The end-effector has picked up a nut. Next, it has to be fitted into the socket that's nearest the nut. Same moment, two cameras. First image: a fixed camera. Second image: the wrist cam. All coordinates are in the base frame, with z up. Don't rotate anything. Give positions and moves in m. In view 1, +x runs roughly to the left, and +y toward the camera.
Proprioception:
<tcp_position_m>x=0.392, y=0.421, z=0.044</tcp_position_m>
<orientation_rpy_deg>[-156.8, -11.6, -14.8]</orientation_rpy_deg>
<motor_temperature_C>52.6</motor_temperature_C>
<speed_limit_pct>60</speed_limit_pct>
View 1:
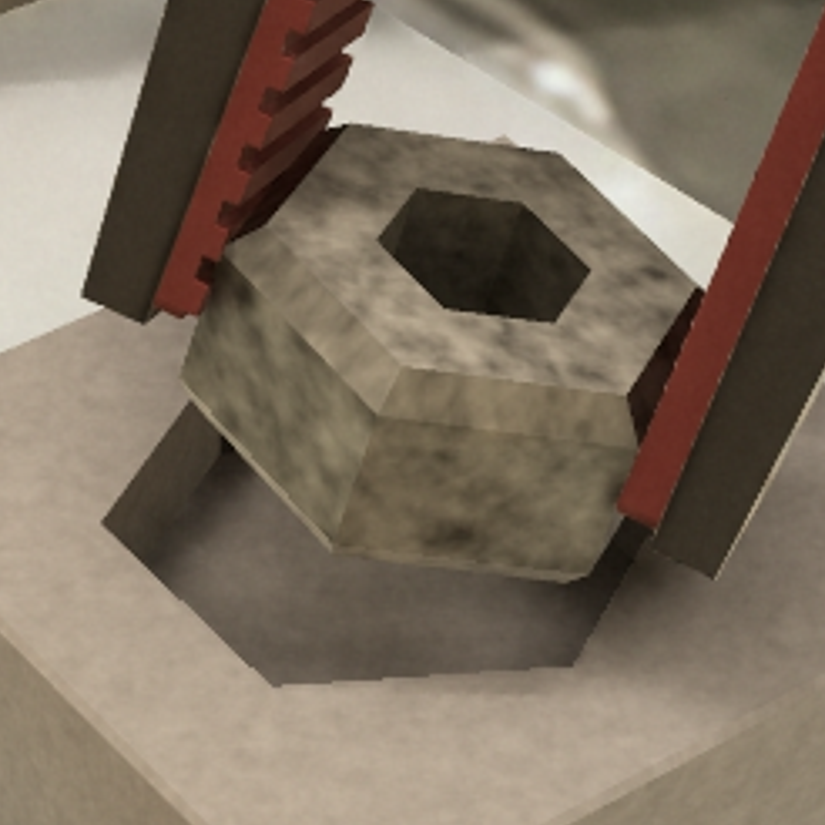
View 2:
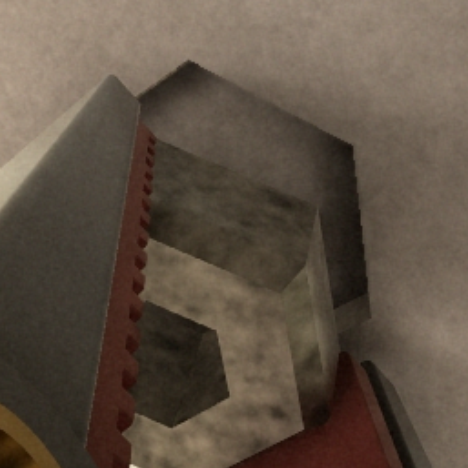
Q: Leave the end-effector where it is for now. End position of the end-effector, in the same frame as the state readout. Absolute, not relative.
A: x=0.392, y=0.421, z=0.044

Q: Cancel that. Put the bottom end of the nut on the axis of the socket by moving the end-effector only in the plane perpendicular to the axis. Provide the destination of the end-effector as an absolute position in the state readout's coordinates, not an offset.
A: x=0.394, y=0.420, z=0.044
